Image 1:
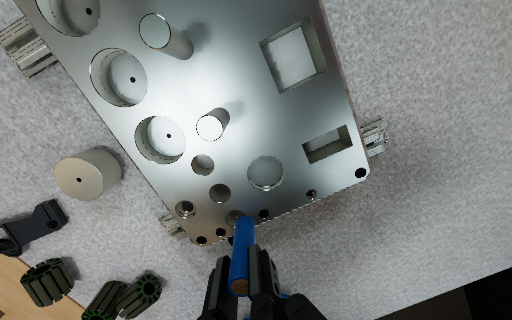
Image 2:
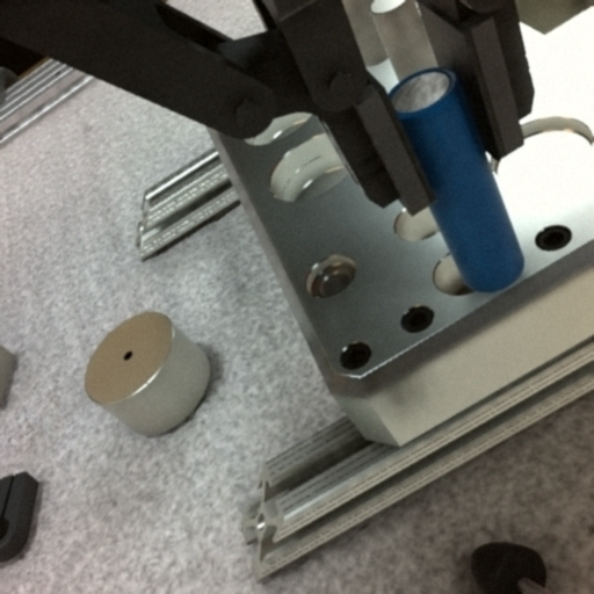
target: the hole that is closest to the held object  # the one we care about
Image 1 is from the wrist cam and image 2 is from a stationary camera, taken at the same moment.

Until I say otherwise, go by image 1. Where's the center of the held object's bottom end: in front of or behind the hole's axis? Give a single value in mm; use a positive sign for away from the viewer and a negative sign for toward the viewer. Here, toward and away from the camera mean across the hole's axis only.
3

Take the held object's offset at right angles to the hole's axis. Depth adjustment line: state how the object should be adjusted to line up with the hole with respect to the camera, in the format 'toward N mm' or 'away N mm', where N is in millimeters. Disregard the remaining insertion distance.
toward 3 mm

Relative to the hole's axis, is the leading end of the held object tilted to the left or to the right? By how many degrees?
Right, 0.8°

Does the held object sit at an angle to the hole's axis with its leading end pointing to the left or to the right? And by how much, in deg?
Right, 0.8°
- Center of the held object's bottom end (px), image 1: (245, 223)
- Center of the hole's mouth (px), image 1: (235, 218)
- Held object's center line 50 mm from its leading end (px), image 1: (242, 269)
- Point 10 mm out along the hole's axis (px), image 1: (235, 225)
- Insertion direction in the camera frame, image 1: [-0.03, -0.34, 0.94]
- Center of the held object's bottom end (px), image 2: (493, 269)
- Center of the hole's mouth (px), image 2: (464, 270)
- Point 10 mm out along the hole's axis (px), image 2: (454, 248)
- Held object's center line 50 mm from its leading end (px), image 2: (438, 137)
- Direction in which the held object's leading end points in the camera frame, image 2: [0.45, 0.61, 0.65]
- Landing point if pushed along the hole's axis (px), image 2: (495, 273)
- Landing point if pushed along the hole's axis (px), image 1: (245, 222)
